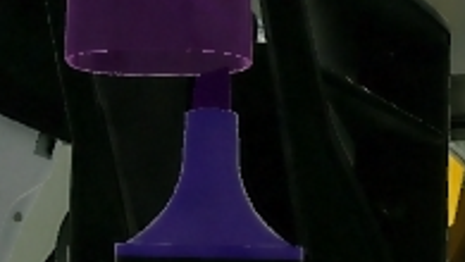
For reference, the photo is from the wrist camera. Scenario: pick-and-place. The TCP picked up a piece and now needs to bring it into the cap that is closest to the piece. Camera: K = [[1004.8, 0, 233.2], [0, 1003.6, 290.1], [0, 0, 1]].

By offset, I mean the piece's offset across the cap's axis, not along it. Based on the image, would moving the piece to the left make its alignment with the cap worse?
No
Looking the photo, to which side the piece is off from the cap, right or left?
Right
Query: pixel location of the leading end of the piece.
[213, 66]
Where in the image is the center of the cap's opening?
[158, 63]
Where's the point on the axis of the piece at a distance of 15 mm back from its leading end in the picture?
[211, 170]
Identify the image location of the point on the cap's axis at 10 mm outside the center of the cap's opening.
[157, 132]
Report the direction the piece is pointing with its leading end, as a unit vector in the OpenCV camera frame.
[0.02, -1.00, -0.04]
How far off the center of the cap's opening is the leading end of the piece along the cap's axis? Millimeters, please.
0.3 mm
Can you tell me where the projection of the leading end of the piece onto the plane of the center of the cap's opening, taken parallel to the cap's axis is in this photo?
[213, 65]
